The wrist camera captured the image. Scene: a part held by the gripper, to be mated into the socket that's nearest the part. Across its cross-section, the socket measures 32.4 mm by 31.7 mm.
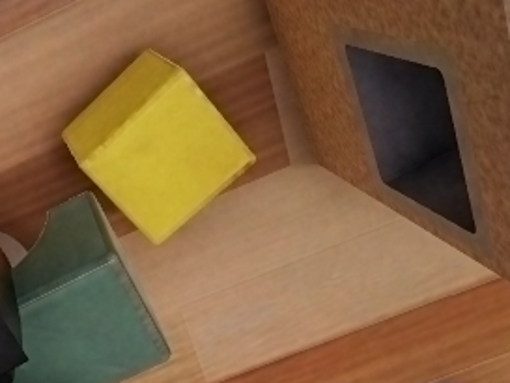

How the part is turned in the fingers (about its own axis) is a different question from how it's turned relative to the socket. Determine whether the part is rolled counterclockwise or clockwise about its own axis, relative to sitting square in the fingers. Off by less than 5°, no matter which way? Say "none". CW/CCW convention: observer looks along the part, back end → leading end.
Clockwise
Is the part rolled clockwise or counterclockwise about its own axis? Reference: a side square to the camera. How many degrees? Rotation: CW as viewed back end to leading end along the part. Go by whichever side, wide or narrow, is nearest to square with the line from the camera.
Clockwise, 34°
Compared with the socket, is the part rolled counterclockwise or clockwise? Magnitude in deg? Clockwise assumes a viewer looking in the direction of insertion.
Clockwise, 6°
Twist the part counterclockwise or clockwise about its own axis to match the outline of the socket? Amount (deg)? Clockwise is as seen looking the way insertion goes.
Counterclockwise, 6°
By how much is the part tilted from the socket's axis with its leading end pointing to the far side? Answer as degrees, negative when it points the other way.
-3
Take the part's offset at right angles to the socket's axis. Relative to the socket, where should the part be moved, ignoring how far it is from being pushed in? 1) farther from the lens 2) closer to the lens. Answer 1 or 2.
2
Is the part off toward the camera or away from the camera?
away from the camera
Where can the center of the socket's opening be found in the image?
(407, 135)
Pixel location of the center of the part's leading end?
(131, 271)
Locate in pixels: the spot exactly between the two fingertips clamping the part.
(7, 333)
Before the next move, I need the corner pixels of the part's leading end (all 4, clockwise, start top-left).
(90, 186), (142, 285), (175, 360), (117, 252)
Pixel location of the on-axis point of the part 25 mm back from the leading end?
(27, 323)
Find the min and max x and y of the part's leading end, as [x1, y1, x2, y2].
[90, 186, 175, 360]
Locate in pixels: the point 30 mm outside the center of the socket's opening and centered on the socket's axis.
(255, 211)
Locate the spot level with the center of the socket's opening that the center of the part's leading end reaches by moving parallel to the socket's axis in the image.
(397, 137)
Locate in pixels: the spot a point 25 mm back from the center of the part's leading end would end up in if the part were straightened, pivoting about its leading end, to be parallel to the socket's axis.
(26, 323)
